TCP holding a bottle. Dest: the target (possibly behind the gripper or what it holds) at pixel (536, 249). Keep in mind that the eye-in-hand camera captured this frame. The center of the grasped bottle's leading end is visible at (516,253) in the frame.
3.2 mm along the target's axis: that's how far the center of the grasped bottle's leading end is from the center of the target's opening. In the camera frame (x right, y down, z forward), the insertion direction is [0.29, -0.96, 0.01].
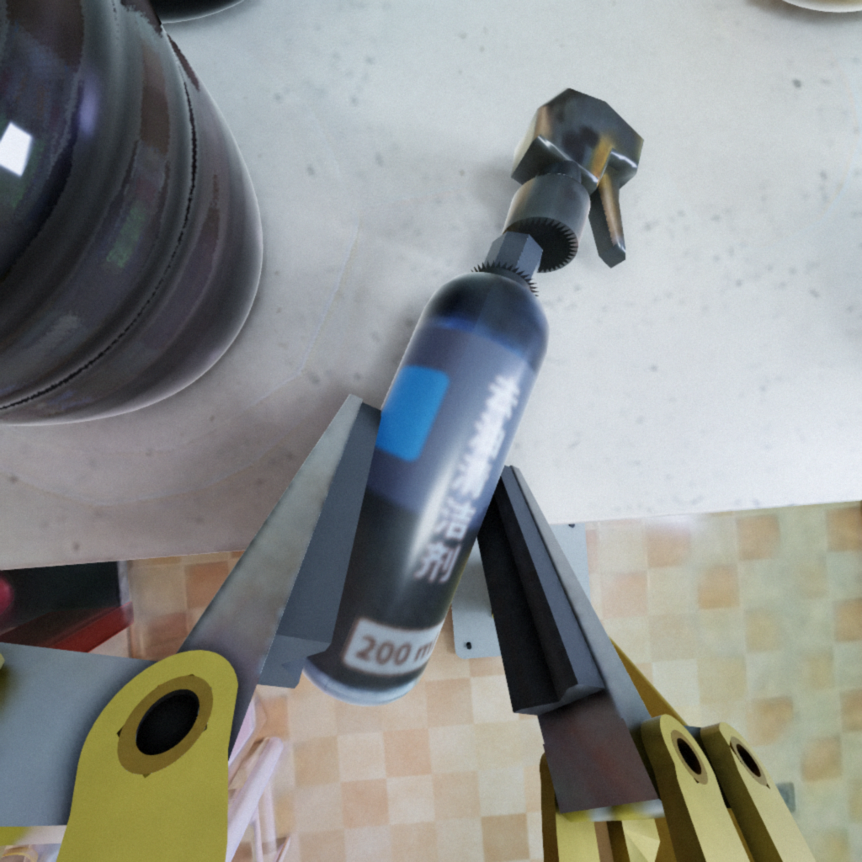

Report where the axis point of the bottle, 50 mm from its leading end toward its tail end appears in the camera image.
(469,368)
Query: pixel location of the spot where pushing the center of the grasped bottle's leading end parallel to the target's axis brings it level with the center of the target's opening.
(518,245)
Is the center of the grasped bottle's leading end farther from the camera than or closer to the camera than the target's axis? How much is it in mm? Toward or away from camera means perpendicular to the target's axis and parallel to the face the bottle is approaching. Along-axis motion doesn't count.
0 mm
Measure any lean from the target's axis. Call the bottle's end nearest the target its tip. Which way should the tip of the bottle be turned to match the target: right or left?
Left
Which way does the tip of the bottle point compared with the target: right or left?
Right
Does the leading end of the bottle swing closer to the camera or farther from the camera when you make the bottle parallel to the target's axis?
closer
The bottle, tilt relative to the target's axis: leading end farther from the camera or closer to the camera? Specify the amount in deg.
farther, 4 degrees
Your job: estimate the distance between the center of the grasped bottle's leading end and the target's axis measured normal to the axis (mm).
7 mm
